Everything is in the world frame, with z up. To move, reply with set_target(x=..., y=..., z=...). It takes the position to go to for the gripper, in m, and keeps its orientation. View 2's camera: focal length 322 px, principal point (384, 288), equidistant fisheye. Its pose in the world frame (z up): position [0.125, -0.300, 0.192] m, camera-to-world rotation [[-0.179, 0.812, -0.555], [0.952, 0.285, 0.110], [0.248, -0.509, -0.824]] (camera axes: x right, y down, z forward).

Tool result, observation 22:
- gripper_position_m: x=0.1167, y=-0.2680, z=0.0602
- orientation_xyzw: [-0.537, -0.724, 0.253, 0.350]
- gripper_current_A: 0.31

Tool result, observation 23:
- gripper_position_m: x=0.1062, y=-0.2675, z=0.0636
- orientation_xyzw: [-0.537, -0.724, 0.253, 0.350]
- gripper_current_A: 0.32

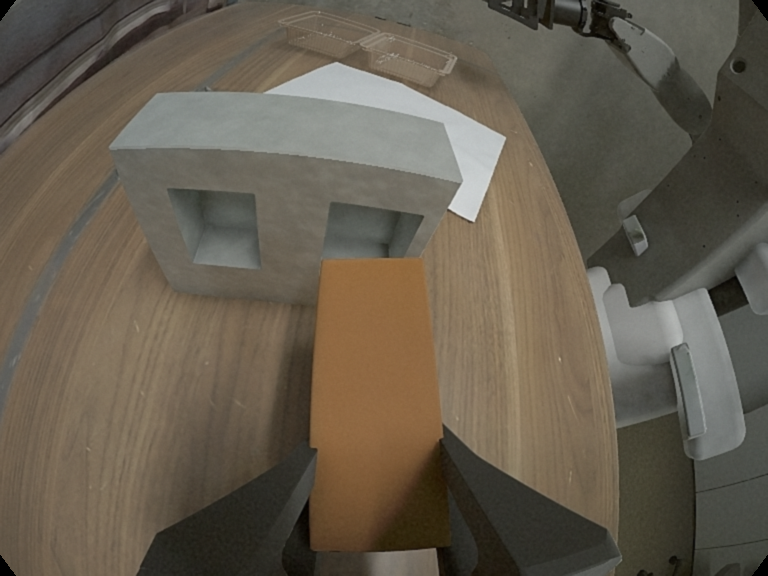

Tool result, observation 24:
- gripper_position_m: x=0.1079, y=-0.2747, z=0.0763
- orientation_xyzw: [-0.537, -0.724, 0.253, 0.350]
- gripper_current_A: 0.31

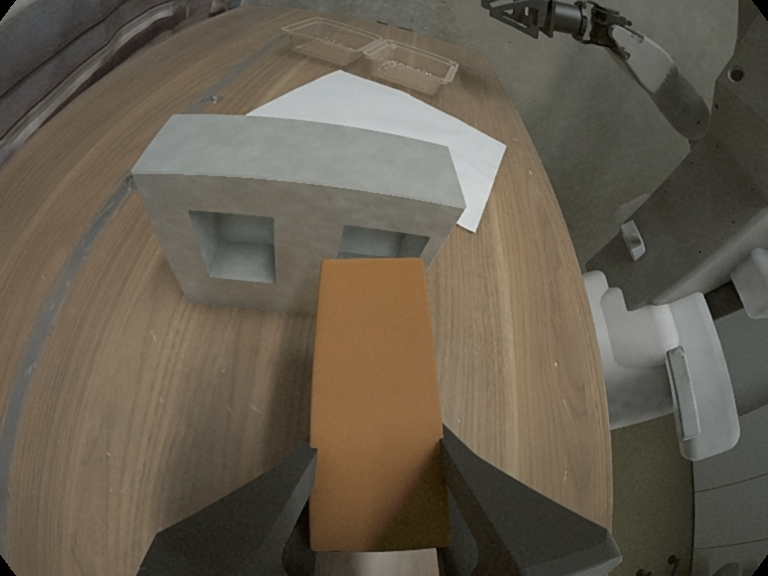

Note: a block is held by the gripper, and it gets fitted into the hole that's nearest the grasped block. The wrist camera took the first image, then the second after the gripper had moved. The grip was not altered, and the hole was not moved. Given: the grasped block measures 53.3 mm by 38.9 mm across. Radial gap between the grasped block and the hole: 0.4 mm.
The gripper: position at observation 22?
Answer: x=0.1167, y=-0.2680, z=0.0602
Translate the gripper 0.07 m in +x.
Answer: set_target(x=0.1779, y=-0.2747, z=0.0763)
